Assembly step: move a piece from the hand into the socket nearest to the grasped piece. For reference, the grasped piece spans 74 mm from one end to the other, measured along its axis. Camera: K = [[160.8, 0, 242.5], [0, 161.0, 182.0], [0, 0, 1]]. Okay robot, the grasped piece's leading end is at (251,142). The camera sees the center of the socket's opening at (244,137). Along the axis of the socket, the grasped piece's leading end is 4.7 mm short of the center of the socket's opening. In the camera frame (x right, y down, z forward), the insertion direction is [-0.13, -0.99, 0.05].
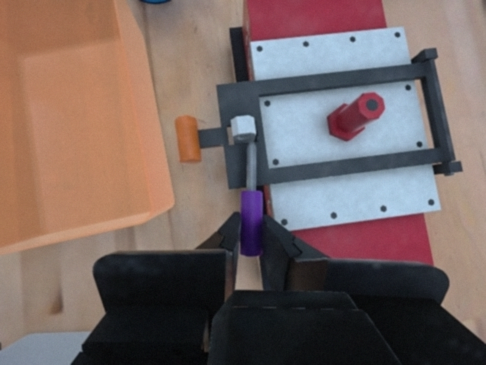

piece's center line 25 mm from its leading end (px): (251,177)
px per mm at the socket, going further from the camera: 0.5
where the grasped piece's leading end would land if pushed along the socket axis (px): (250,135)
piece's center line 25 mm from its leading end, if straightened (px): (256,177)
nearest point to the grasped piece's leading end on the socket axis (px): (245,143)
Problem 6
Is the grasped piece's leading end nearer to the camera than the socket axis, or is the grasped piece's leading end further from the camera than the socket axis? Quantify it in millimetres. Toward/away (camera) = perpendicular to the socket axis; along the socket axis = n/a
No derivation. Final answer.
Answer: nearer, 1.7 mm
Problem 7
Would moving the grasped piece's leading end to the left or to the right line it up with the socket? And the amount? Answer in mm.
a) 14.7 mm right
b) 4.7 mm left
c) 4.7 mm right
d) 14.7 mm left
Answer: b
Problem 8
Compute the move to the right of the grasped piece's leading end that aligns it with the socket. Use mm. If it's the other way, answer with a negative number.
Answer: -4.7
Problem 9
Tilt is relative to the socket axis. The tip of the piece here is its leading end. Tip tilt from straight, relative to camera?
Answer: 4.7° away from the camera.
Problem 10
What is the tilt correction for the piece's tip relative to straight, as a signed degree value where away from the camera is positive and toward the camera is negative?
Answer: -4.7°
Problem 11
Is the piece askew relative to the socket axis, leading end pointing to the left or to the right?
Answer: right
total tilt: 9.1 deg
